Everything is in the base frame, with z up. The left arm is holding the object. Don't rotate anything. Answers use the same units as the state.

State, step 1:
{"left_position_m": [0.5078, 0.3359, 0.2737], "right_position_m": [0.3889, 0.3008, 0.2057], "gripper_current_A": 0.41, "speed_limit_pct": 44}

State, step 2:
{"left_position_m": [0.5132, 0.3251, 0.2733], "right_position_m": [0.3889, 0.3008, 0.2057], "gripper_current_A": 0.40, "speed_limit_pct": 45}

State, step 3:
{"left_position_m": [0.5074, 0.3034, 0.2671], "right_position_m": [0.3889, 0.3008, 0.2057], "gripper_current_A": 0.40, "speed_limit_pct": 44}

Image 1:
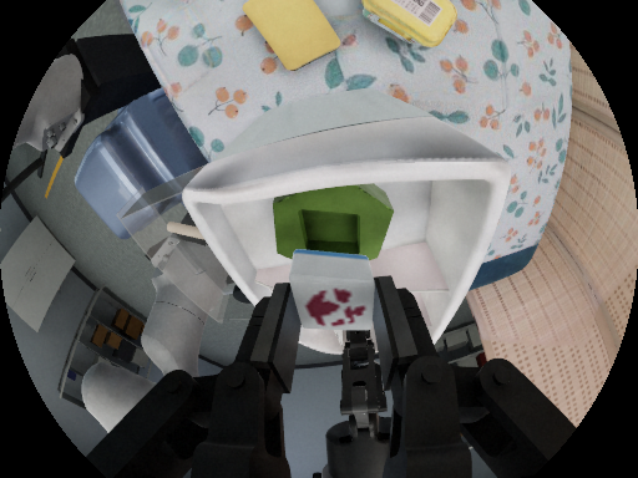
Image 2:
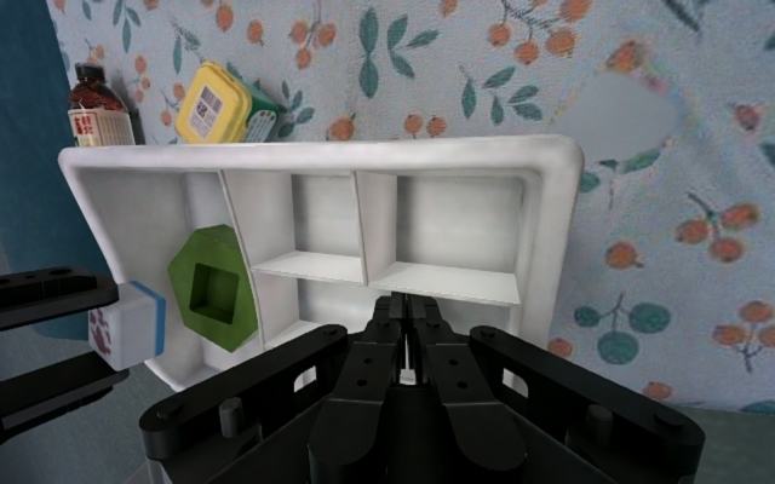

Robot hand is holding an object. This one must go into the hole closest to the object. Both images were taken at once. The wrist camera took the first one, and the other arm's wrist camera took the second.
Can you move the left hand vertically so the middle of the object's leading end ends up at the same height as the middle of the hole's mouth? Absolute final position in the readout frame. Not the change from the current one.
[0.5074, 0.3034, 0.2348]

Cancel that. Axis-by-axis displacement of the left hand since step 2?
[-0.0058, -0.0217, -0.0062]

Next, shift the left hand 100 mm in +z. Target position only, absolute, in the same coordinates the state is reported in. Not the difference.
[0.5074, 0.3034, 0.3671]
